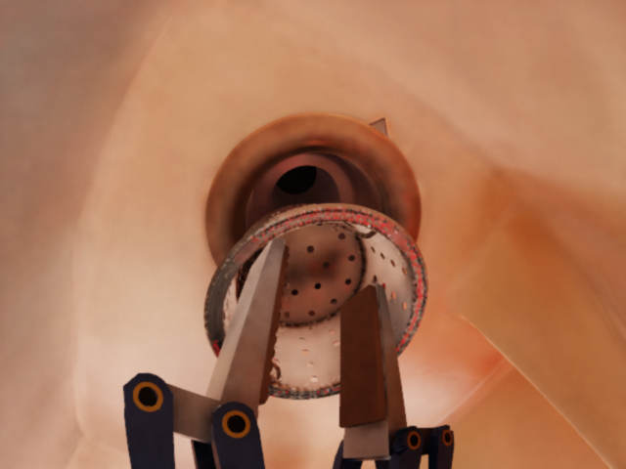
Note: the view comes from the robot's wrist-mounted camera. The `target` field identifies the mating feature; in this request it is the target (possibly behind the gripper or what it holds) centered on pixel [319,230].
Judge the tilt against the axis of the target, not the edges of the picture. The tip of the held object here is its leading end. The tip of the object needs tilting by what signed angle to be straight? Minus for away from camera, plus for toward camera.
+2°
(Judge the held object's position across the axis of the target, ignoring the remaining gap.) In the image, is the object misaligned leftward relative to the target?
Yes
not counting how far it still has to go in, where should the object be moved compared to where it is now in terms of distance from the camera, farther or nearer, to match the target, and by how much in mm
nearer, 11 mm
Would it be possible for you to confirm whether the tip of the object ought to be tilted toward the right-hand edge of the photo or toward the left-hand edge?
It ought to be tilted toward the right-hand edge.
